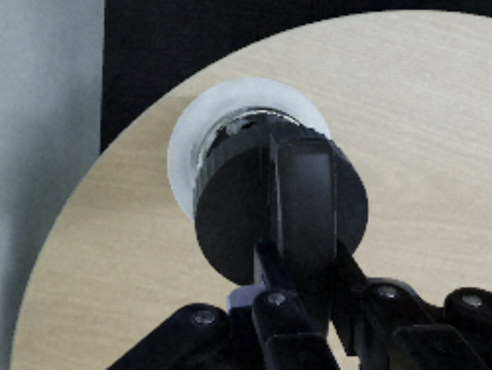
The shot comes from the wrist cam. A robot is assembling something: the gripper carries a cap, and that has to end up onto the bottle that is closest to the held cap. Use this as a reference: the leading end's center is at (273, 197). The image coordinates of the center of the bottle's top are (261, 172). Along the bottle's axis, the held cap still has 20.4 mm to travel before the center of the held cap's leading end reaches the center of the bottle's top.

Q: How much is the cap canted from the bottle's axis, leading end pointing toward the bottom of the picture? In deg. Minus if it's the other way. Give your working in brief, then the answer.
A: Leading end at (273, 197)
50 mm back along its center line: (298, 266)
If it were straight, that would be at (298, 225)
The difference has a component of 42.8 px toward the bottom of the picture
At about 2.94 px/mm, that's 42.8 / 2.94 = 14.6 mm
Its tail end leans asin(14.6 / 50) = 17° that way, so its leading end points toward the top of the picture
Answer: -17
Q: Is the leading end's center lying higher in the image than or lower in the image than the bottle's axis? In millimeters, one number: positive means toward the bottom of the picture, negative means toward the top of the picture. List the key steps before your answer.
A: Leading end at (273, 197), bottle at (261, 172)
Gap along the axis ≈ 20.4 mm
Pushed straight on, it lands at (266, 189)
Its miss has a component of 17.1 px toward the bottom of the picture
Scale that way ≈ 2.13 px/mm
Offset = 17.1 / 2.13 = 8.0 mm
Answer: 8.0
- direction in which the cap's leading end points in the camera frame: [-0.06, -0.41, 0.91]
